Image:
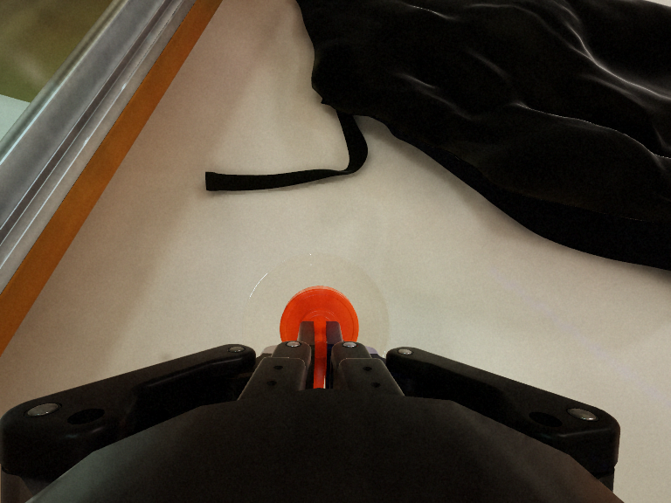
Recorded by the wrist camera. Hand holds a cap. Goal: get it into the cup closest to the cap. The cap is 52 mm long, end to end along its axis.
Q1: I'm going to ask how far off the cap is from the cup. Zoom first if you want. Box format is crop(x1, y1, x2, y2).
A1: crop(170, 220, 430, 480)
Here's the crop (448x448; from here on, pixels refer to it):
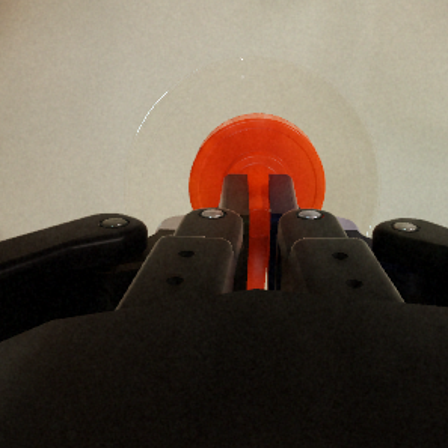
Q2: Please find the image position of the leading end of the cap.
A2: [257, 181]
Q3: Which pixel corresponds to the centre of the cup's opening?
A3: [254, 175]
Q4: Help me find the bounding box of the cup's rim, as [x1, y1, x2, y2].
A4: [128, 60, 376, 308]
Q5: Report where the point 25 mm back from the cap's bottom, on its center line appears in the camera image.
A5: [257, 200]
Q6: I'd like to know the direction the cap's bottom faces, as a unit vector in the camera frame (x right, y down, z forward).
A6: [-0.06, 0.01, 1.00]
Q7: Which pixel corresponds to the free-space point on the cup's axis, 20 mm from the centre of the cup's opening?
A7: [254, 165]
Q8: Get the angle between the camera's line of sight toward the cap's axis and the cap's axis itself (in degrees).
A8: 12
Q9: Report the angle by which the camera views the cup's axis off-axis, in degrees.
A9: 9
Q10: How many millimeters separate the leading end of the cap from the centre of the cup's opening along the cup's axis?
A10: Can't tell exactly when looking along the axis: probably 15 to 38 mm. A side view would help.
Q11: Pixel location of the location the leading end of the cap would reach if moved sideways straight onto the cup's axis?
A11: [254, 164]
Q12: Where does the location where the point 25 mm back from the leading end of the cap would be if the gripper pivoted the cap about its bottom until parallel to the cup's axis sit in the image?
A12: [257, 167]
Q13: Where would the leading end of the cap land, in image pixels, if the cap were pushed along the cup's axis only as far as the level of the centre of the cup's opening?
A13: [256, 191]
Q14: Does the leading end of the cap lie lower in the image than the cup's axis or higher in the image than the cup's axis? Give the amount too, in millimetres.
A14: 5.5 mm lower
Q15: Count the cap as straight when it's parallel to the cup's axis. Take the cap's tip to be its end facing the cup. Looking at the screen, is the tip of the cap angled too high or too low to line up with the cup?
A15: Too high
